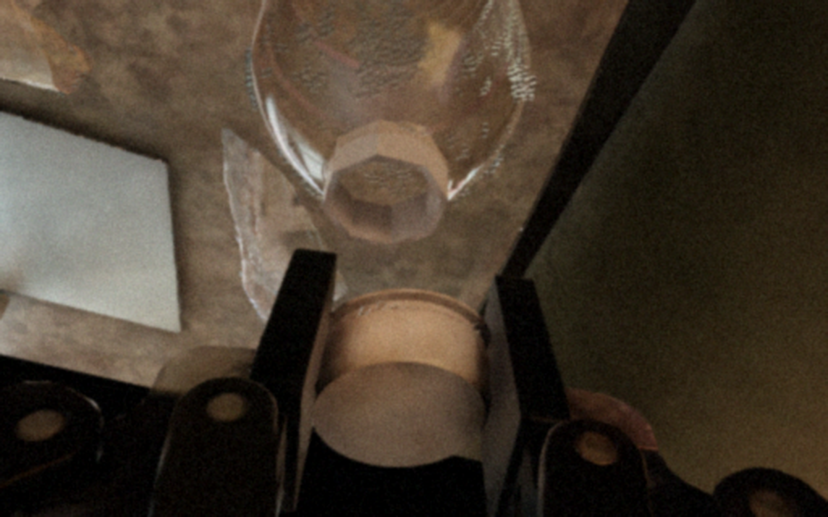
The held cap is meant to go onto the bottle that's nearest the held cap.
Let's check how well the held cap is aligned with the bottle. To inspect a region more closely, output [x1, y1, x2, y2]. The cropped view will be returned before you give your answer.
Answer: [160, 50, 590, 480]
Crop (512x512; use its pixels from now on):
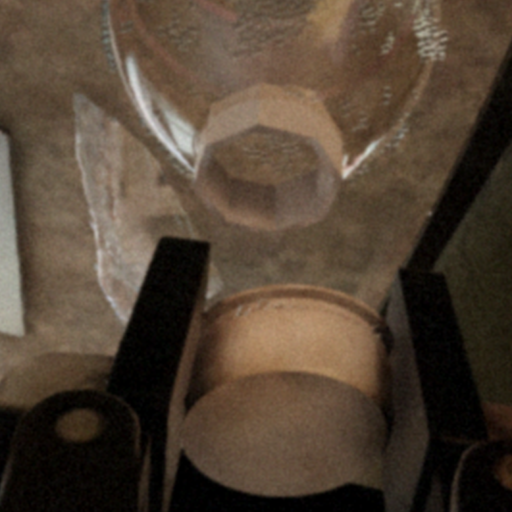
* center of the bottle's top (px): [267, 184]
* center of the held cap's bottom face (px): [289, 359]
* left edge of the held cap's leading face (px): [181, 358]
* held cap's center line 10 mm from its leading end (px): [290, 415]
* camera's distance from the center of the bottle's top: 14.3 cm
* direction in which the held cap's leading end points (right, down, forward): [-0.02, -0.65, 0.76]
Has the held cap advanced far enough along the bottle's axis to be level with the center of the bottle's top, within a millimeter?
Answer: no
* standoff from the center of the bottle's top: 32.5 mm
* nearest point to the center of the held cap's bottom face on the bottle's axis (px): [260, 342]
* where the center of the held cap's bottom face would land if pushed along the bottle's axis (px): [291, 201]
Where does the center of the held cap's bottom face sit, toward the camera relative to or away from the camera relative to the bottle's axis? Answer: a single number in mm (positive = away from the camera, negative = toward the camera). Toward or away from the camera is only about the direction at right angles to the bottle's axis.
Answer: 3.8
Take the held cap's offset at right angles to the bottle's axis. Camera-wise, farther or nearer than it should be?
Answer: Farther
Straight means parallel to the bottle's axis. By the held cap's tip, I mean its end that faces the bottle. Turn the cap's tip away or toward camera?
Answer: toward
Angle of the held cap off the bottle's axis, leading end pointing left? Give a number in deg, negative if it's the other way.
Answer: 1
